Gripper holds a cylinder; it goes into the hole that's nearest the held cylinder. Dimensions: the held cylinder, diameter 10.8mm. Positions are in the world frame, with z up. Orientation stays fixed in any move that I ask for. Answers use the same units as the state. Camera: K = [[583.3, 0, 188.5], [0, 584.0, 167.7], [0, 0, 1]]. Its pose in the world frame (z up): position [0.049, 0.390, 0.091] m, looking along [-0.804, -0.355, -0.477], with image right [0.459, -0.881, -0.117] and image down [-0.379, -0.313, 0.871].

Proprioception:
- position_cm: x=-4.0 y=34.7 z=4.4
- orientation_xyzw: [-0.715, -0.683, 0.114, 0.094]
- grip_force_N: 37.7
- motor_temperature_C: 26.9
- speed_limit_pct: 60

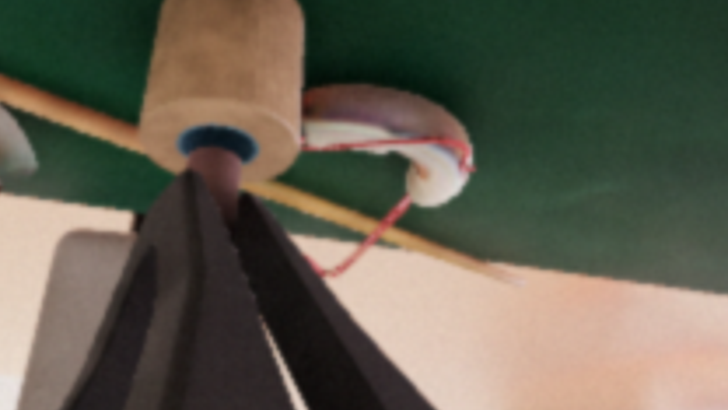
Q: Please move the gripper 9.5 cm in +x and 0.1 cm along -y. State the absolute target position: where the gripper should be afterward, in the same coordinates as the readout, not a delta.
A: x=5.5 y=34.6 z=4.4
